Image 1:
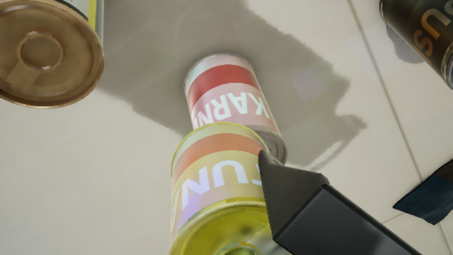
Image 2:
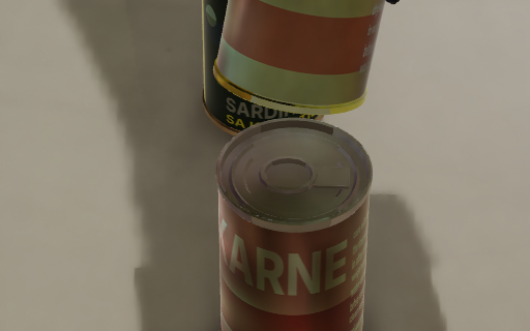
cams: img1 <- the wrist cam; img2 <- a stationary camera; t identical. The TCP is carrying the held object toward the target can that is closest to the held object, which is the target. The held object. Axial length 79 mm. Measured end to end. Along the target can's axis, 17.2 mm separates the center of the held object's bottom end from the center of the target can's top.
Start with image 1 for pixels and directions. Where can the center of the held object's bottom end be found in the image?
(221, 168)
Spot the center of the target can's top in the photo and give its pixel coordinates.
(245, 162)
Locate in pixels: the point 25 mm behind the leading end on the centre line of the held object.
(226, 192)
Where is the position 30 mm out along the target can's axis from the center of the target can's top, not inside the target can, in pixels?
(257, 202)
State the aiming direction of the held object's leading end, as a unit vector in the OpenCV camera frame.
[-0.10, -0.37, 0.92]
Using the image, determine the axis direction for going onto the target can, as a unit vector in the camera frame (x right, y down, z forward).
[-0.20, -0.66, 0.72]
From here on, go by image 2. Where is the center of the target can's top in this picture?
(294, 169)
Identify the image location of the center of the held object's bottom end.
(289, 83)
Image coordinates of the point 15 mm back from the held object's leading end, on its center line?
(297, 43)
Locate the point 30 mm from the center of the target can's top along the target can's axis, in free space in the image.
(295, 103)
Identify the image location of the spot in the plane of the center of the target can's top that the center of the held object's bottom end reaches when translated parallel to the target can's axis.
(289, 120)
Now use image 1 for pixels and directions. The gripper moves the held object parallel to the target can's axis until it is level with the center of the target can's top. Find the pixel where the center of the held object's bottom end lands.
(215, 146)
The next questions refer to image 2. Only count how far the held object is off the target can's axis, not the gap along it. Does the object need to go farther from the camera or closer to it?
Closer to the camera, by 24.8 mm.
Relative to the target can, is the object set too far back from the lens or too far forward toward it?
Too far back from the lens, 24.8 mm.
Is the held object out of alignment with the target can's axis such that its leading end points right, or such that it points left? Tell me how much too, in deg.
9 deg left
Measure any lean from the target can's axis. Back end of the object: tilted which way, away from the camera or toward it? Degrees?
Away from the camera, 19°
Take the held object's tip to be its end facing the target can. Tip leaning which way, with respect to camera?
Toward the camera.
